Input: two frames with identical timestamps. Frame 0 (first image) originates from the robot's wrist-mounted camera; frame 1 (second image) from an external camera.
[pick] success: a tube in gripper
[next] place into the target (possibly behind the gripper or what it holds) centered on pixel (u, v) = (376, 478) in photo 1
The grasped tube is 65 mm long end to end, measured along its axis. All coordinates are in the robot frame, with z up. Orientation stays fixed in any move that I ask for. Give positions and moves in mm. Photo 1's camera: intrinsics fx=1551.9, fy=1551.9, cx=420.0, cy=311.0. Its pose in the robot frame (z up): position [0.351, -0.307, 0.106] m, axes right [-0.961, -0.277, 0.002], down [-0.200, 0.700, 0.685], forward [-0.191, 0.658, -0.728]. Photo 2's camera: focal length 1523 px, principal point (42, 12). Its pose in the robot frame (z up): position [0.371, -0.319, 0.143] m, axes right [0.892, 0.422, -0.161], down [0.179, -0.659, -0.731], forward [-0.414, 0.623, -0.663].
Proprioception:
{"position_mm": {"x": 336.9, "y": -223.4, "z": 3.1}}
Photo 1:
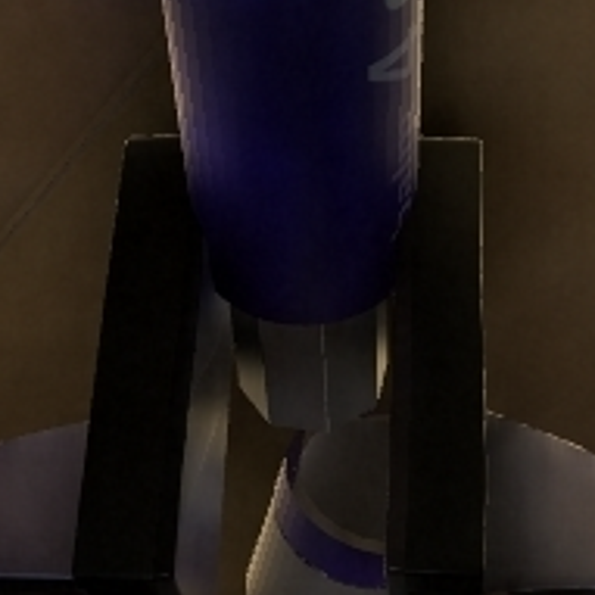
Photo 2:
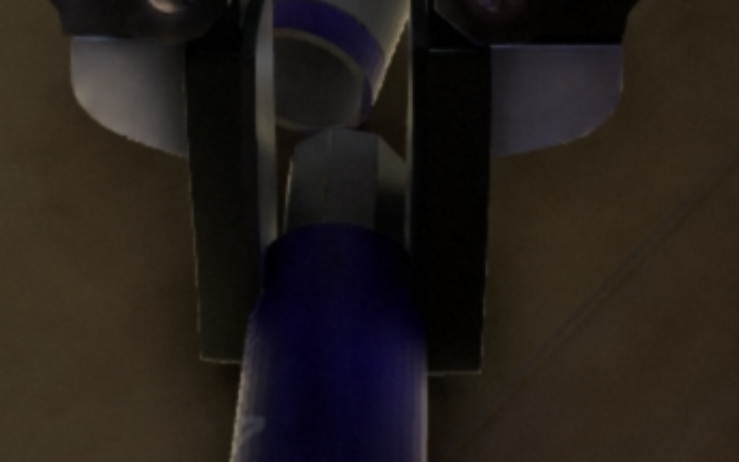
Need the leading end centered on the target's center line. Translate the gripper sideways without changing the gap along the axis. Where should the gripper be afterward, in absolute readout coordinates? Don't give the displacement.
{"x": 328.2, "y": -223.4, "z": 5.3}
